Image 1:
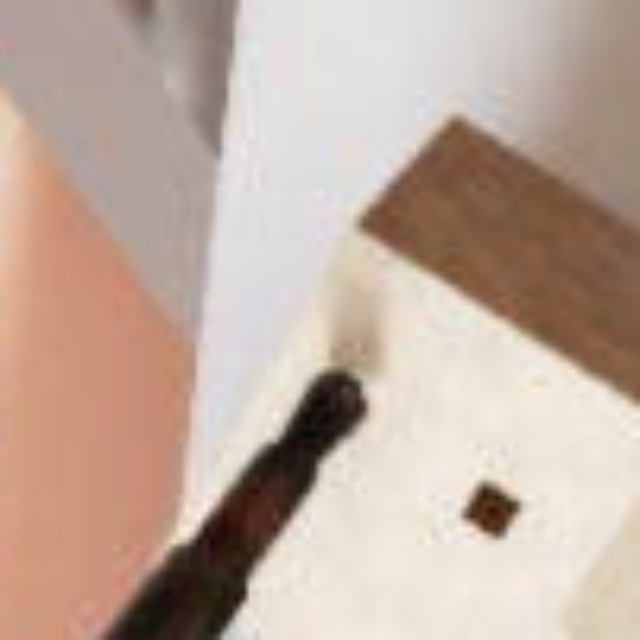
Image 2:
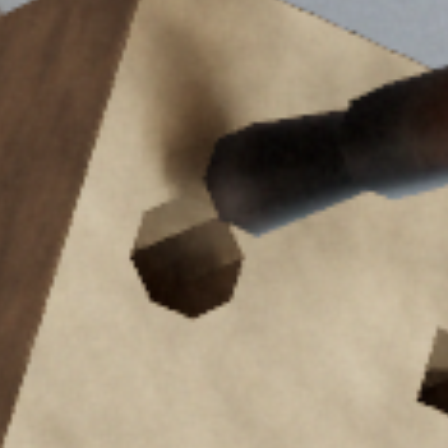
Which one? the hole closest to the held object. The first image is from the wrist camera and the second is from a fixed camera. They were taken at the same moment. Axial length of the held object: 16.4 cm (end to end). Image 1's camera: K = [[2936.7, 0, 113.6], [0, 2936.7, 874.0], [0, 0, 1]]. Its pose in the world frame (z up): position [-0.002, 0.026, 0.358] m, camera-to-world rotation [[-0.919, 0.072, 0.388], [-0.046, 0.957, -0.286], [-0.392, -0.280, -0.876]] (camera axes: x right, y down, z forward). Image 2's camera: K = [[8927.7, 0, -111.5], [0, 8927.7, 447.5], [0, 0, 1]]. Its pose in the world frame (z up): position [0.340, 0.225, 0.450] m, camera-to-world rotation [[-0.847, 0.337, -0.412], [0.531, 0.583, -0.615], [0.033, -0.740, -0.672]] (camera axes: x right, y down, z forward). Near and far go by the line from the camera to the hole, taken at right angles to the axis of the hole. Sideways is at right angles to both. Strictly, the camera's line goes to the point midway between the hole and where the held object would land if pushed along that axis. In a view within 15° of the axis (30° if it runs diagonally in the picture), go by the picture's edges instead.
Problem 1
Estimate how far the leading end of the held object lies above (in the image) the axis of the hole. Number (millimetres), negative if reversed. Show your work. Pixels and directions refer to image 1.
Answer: Leading end at [338, 396], hole at [332, 409]
Gap along the axis ≈ 5.8 mm
Pushed straight in, it lands at [351, 380]
Its miss has a component of 31.0 px toward the top of the picture
Scale that way ≈ 9.14 px/mm
Offset = 31.0 / 9.14 = 3.4 mm
Answer: 3.4
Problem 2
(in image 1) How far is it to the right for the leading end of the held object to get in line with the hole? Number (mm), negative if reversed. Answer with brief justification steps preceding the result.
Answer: Leading end at [338, 396], hole at [332, 409]
Gap along the axis ≈ 5.8 mm
Pushed straight in, it lands at [351, 380]
Its miss has a component of 18.1 px to the right
Scale that way ≈ 9.28 px/mm
Offset = 18.1 / 9.28 = 2.0 mm
Answer: -2.0
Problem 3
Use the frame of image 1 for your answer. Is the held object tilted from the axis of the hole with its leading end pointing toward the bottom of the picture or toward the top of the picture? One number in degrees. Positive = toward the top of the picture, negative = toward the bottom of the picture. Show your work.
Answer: Leading end at [338, 396]
50 mm back along its center line: [192, 596]
If it were straight, that would be at [211, 561]
The difference has a component of 37.8 px toward the bottom of the picture
At about 10.47 px/mm, that's 37.8 / 10.47 = 3.6 mm
Its rear end leans asin(3.6 / 50) = 4° that way, so its leading end points toward the top of the picture
Answer: 4
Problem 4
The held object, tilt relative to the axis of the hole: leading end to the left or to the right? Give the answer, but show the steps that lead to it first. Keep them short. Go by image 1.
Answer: Leading end at [338, 396]
50 mm back along its center line: [192, 596]
If it were straight, that would be at [211, 561]
The difference has a component of 18.5 px to the left
At about 10.84 px/mm, that's 18.5 / 10.84 = 1.7 mm
Its rear end leans asin(1.7 / 50) = 2° that way, so its leading end points to the right
Answer: Right
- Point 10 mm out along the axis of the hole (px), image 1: [309, 438]
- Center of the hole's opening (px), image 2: [187, 256]
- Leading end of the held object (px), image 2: [247, 182]
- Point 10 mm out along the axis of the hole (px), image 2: [259, 226]
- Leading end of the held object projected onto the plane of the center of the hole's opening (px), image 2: [206, 200]
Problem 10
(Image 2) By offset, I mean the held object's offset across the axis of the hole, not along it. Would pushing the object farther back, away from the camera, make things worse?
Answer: Yes
